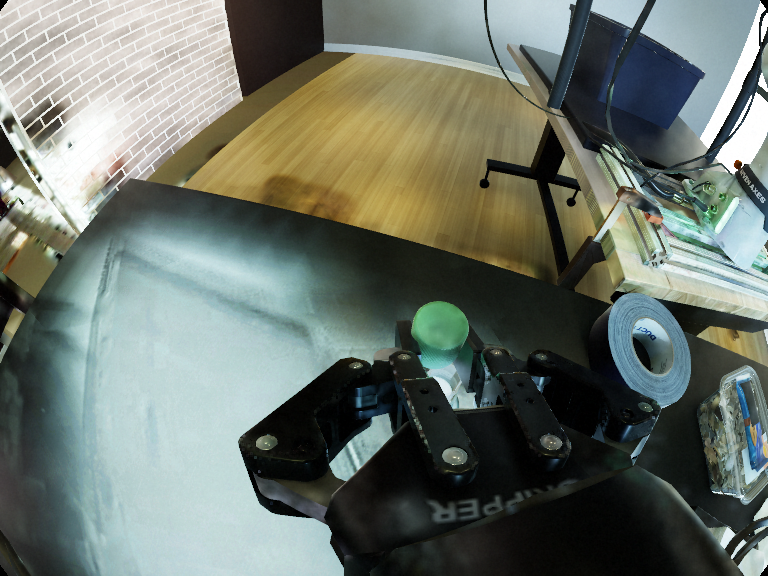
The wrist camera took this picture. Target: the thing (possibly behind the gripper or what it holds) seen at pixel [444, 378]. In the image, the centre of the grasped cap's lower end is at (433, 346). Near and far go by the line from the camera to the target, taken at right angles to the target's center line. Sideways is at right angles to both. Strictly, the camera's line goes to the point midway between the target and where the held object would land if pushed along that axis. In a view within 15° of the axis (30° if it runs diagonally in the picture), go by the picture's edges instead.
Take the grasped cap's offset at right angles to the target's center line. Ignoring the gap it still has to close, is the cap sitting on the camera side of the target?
No

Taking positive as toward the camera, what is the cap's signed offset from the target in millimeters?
-4.9 mm
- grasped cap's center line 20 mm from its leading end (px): (440, 326)
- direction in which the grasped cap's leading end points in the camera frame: [-0.03, 0.58, 0.81]
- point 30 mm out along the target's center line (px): (456, 359)
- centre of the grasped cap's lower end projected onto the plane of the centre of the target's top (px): (427, 361)
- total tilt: 3°
